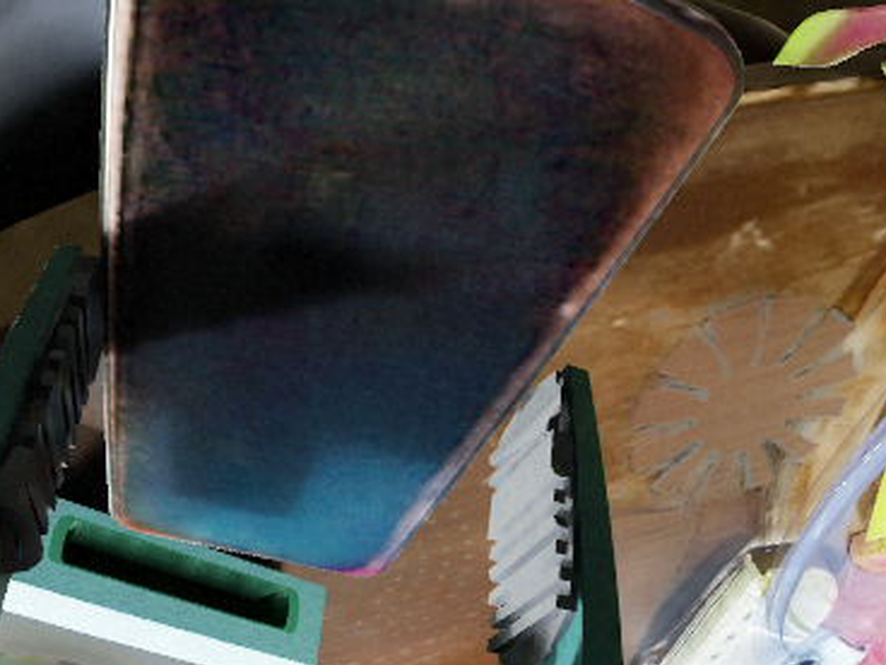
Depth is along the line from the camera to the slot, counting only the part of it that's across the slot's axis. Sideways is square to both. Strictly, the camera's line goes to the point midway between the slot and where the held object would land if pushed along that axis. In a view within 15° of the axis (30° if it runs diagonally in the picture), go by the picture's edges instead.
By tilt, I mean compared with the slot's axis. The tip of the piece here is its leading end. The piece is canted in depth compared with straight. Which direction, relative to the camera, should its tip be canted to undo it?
Toward the camera

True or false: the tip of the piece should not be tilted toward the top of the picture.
False
